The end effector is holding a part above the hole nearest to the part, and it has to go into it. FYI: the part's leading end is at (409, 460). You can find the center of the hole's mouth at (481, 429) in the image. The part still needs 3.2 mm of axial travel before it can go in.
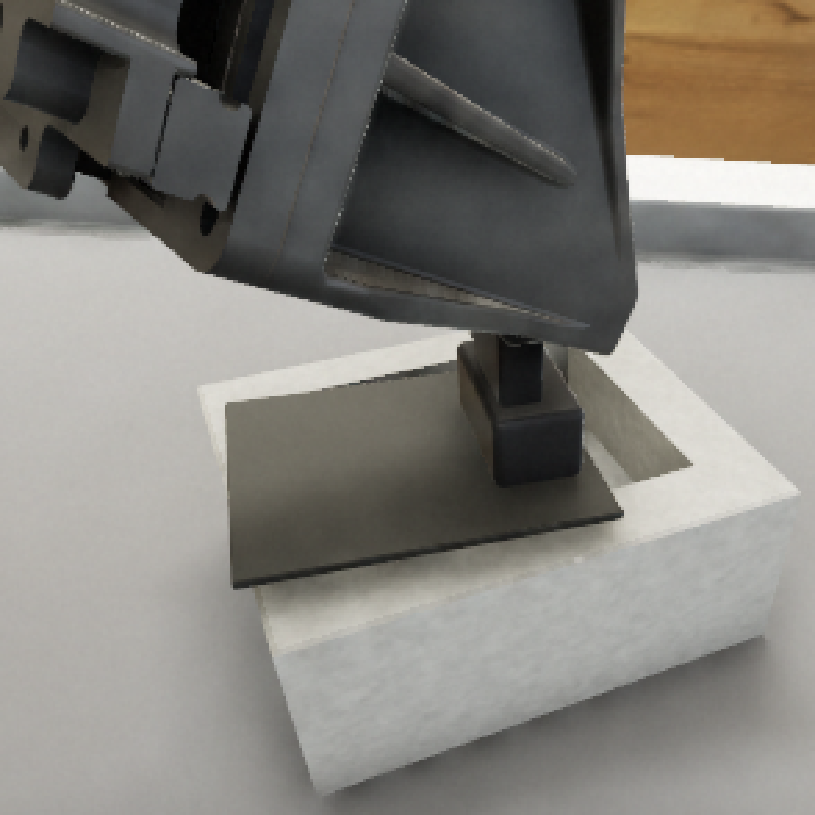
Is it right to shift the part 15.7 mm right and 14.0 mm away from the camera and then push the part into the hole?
No. Roll the part 8 deg counterclockwise, as seen from its top. Then make that move, and slide it straight in.
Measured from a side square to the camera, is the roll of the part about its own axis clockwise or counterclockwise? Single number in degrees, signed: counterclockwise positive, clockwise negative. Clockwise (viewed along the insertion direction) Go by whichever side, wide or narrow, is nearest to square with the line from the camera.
7
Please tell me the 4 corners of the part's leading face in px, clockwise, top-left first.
(225, 409), (534, 367), (623, 520), (233, 591)
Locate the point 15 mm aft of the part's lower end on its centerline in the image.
(402, 396)
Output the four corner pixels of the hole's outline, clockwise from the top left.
(287, 396), (569, 334), (695, 466), (357, 562)
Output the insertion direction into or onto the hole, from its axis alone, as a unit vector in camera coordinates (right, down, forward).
[-0.01, 0.74, 0.68]
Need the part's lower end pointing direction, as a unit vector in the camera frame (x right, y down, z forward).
[-0.02, 0.75, 0.66]
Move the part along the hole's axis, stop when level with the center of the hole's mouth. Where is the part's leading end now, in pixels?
(411, 472)
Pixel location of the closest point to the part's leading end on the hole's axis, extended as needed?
(480, 417)
